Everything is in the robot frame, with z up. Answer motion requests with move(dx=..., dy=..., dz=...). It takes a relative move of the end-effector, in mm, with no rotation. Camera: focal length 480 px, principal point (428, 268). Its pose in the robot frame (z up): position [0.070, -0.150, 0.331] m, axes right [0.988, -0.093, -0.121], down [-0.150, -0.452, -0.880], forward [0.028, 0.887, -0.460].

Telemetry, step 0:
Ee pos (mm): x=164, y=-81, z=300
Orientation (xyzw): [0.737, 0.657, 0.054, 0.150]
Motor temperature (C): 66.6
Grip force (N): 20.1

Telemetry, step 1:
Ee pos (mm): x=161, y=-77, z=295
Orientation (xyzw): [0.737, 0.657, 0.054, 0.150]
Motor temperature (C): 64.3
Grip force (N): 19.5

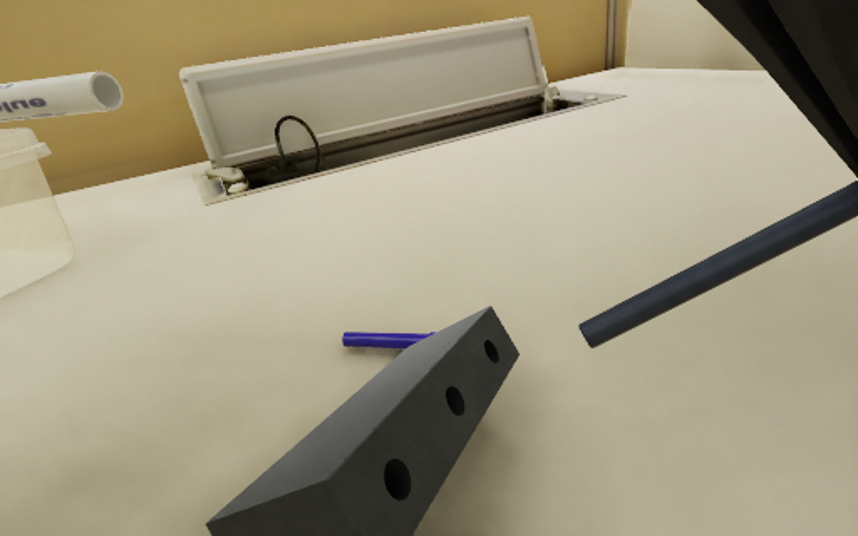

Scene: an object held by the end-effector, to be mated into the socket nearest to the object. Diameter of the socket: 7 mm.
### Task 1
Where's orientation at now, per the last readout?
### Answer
[0.737, 0.657, 0.054, 0.150]
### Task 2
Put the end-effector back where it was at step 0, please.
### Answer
move(dx=3, dy=-4, dz=5)
